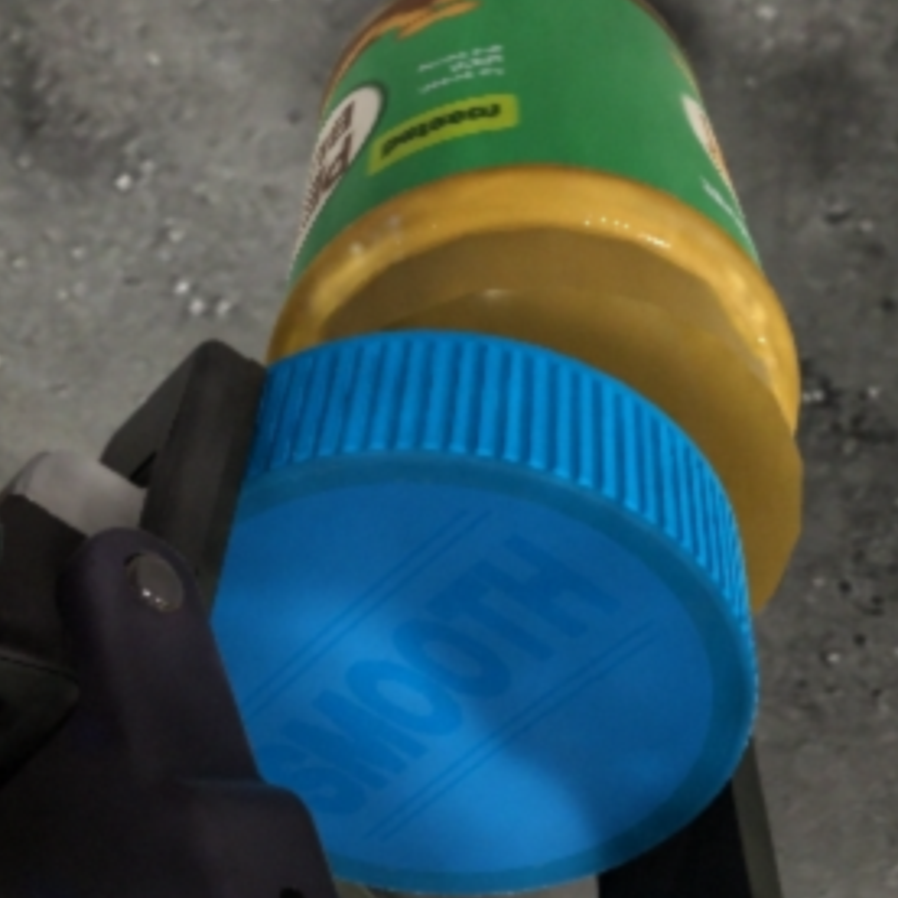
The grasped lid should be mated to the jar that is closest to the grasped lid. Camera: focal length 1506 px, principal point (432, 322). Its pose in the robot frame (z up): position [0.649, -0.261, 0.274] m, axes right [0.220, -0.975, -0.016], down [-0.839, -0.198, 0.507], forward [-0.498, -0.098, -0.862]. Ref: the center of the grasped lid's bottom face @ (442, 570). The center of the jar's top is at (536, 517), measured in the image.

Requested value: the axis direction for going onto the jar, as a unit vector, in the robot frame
[0.00, 0.00, -1.00]
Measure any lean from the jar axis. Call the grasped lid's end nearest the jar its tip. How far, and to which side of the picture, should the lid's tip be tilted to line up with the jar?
4° to the left
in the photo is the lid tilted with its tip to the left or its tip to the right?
right
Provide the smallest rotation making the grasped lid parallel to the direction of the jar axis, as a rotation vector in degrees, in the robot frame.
[3, 5, 0]
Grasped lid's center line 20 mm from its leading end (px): (429, 696)
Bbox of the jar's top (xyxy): [273, 286, 803, 710]
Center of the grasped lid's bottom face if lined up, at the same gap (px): (538, 554)
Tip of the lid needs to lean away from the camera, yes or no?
Yes
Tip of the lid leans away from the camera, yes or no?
No
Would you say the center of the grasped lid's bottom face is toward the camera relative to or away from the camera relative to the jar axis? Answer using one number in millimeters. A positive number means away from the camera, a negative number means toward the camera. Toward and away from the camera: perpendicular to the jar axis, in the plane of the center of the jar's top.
2.2
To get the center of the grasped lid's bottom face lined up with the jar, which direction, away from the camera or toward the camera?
Toward
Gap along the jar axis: 7.2 mm
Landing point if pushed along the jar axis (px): (443, 532)
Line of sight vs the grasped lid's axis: 44°
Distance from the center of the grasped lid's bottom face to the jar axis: 11.9 mm
